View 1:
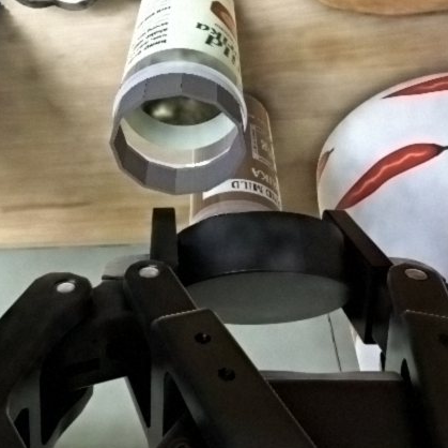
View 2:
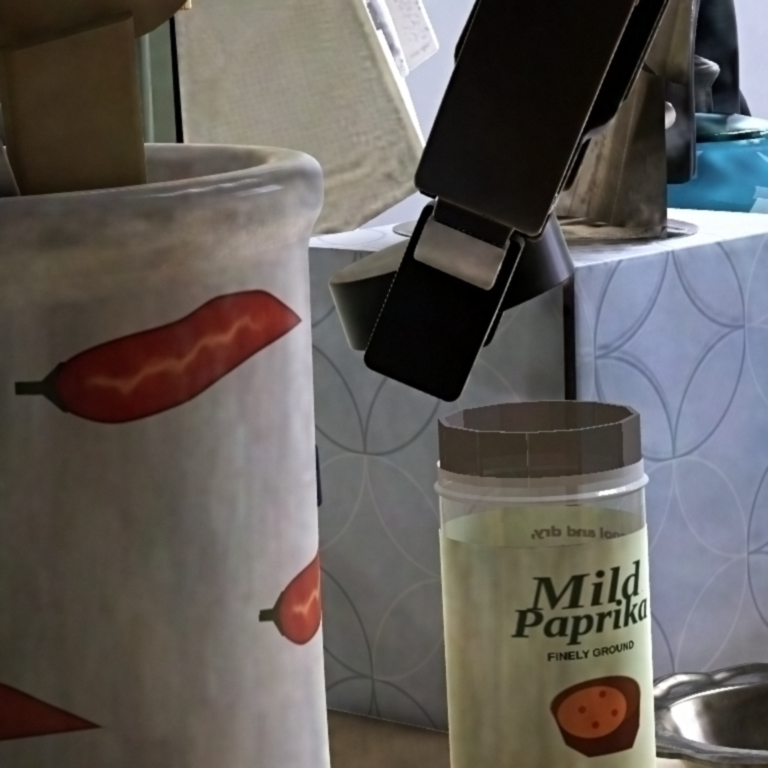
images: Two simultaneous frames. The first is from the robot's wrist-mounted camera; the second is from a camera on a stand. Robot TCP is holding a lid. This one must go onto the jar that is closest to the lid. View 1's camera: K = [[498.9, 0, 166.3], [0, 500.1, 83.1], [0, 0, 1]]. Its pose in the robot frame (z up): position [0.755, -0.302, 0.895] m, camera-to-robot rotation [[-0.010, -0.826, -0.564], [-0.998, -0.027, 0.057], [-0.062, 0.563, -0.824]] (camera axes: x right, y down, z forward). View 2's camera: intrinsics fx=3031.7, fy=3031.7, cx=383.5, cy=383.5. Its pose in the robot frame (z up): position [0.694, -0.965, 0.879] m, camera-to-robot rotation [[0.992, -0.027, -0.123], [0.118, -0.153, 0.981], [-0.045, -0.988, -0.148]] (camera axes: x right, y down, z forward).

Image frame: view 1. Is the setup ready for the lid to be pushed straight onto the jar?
No. Tilt the lid's tail end 2 degrees to the left and 17 degrees toward the viewer, pivoting on its leading end. Shift the lid 23 mm to the left and 15 mm toward the viewer. Then push it straight on.

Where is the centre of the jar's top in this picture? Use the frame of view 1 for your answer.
[177, 147]

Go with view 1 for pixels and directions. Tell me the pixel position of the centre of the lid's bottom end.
[254, 247]

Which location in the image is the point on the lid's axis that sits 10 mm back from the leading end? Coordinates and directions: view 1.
[257, 282]

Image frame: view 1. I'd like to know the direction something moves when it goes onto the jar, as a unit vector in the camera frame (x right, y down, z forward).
[0.06, -0.56, 0.82]

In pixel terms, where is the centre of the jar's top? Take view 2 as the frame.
[538, 416]

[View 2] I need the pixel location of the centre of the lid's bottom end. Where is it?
[462, 308]

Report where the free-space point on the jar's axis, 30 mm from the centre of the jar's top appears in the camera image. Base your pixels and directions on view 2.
[533, 283]

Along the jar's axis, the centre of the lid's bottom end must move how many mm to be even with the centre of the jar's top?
28 mm

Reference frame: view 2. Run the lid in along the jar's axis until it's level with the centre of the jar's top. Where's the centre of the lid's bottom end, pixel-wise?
[467, 435]

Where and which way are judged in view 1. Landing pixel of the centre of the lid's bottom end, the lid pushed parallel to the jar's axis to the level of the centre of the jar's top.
[247, 180]

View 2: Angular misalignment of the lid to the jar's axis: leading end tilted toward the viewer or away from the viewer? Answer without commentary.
Away

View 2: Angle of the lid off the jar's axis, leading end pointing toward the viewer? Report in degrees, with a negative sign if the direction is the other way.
-2

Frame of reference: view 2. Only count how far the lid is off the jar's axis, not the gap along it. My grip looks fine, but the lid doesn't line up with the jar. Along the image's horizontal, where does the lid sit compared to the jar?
To the left of it.

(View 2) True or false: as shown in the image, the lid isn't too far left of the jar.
False
